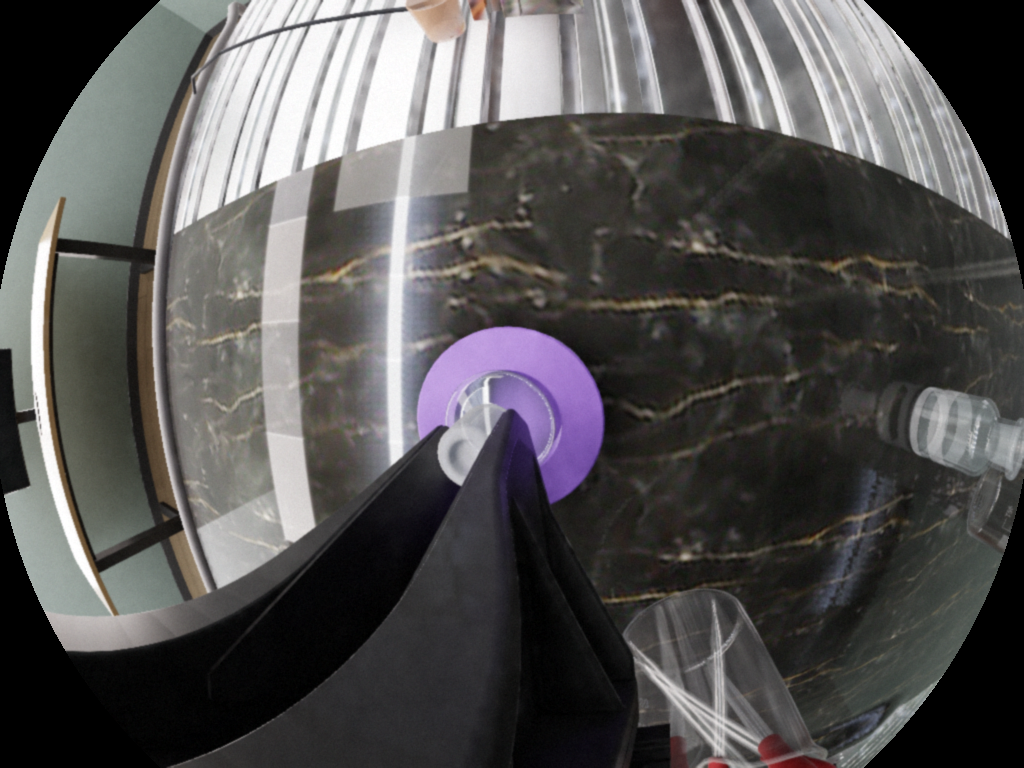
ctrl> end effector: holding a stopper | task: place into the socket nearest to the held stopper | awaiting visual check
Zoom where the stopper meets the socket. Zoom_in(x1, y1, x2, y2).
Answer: zoom_in(380, 340, 590, 550)
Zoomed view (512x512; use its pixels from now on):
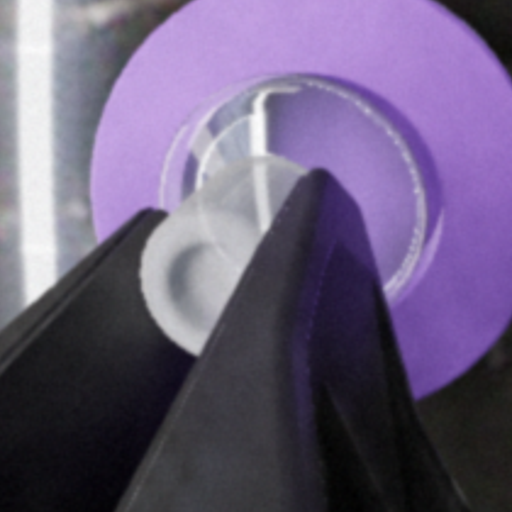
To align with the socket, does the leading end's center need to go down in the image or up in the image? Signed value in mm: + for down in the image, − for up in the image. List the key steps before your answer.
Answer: Leading end at x=295, y=204, socket at x=308, y=207
Gap along the axis ≈ 4.2 mm
Pushed straight in, it lands at x=300, y=198
Its miss has a component of 9.0 px up in the image
Scale that way ≈ 6.75 px/mm
Offset = 9.0 / 6.75 = 1.3 mm
Answer: 1.3
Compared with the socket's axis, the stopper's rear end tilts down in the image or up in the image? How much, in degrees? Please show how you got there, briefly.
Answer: Leading end at x=295, y=204
30 mm back along its center line: x=216, y=289
If it were straight, that would be at x=242, y=266
The difference has a component of 25.9 px down in the image
At about 8.79 px/mm, that's 25.9 / 8.79 = 2.9 mm
Its rear end leans asin(2.9 / 30) = 6° that way, so its leading end points up in the image
Answer: 6° down
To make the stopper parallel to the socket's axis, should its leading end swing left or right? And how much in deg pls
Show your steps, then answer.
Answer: Leading end at x=295, y=204
30 mm back along its center line: x=216, y=289
If it were straight, that would be at x=242, y=266
The difference has a component of 27.4 px left
At about 8.97 px/mm, that's 27.4 / 8.97 = 3.1 mm
Its rear end leans asin(3.1 / 30) = 6° that way, so its leading end points right
Answer: 6° left
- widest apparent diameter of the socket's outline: 265 px
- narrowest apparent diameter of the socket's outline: 253 px
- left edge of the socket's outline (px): x=180, y=201
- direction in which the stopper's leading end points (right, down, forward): [0.26, -0.21, 0.94]
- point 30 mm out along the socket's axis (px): x=261, y=267
